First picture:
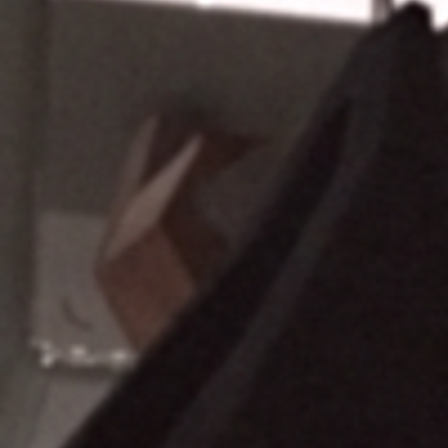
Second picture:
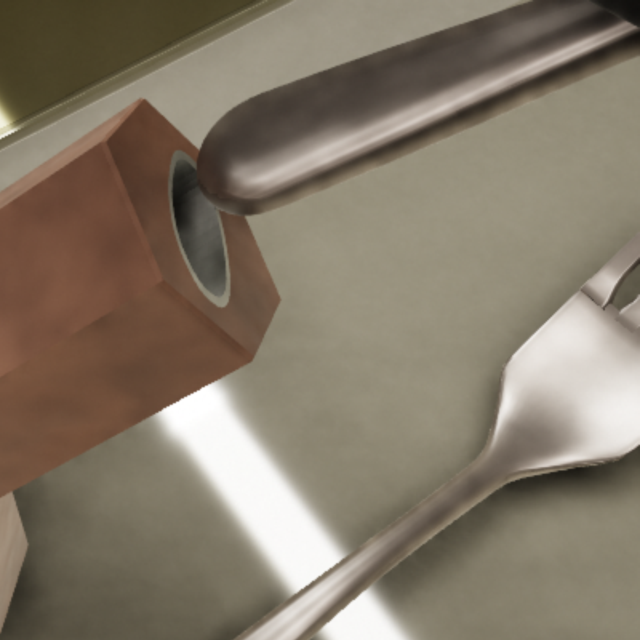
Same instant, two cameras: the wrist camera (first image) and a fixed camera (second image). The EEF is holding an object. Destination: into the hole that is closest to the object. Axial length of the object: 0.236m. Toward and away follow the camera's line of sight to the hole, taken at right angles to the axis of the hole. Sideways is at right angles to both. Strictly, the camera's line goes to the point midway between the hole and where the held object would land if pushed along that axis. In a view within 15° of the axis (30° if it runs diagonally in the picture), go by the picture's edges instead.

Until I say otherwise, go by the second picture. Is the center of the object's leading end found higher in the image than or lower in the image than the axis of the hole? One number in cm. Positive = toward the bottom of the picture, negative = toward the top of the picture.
-0.48

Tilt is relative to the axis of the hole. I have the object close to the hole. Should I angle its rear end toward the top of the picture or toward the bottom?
Top

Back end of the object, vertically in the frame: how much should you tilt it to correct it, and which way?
10°, up

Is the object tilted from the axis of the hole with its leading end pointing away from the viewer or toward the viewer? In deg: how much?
toward, 5°
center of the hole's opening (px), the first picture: [255, 221]
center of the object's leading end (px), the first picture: [236, 225]
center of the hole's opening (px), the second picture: [198, 224]
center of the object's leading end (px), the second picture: [197, 178]
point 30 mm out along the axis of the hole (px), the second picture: [415, 93]
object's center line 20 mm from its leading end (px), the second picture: [354, 115]
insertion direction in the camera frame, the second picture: [-0.75, 0.41, 0.51]
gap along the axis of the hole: 0.27 cm
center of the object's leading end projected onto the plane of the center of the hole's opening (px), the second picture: [179, 189]
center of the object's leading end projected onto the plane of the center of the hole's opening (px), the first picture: [230, 228]

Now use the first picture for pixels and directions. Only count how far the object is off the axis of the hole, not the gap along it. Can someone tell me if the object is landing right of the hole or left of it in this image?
It's landing left of it.

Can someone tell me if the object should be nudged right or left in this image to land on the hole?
It should be nudged right.
